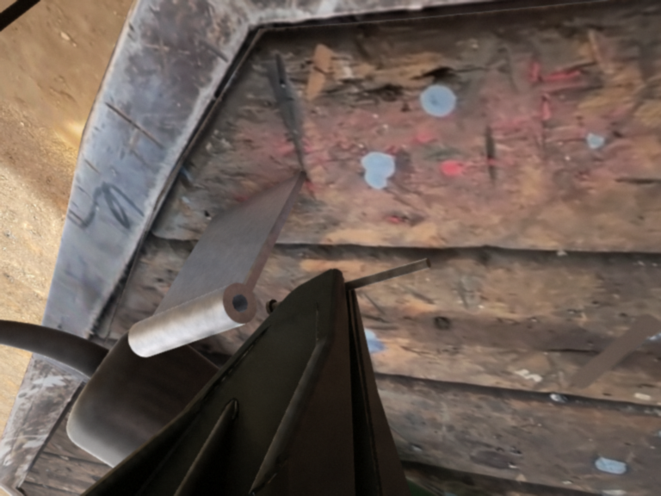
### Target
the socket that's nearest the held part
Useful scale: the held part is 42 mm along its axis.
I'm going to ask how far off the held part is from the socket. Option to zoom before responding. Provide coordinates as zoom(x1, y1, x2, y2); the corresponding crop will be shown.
zoom(150, 210, 410, 470)
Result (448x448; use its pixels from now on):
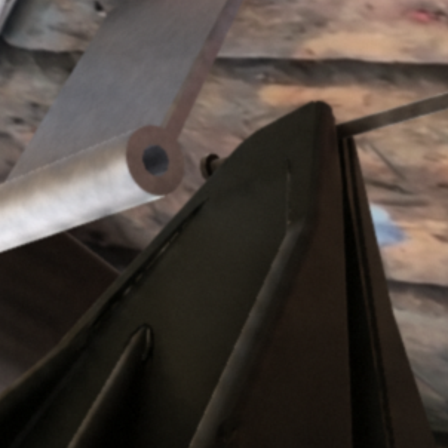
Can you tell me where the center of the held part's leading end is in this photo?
[209, 169]
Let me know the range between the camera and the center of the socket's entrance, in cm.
18.3 cm
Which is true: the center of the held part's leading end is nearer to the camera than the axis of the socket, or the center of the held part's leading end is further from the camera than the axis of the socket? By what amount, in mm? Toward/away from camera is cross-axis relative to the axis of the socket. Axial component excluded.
nearer, 5.1 mm
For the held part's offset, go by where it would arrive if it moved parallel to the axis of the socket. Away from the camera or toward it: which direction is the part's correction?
Away from the camera.
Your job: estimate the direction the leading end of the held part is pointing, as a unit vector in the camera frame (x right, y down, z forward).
[-0.80, 0.26, 0.53]
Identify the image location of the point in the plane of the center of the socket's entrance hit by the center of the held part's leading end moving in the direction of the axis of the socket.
[138, 194]
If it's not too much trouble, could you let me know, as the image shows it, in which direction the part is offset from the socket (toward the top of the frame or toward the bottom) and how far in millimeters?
Toward the bottom of the frame, 3.7 mm
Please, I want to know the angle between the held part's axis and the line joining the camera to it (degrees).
52°
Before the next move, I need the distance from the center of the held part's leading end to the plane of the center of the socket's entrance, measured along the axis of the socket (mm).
16.2 mm
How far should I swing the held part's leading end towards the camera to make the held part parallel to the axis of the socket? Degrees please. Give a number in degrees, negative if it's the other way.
-10
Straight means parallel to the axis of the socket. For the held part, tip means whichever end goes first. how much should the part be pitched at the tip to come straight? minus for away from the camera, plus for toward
-10°
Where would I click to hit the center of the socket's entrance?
[155, 160]
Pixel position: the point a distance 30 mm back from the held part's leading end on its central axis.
[396, 115]
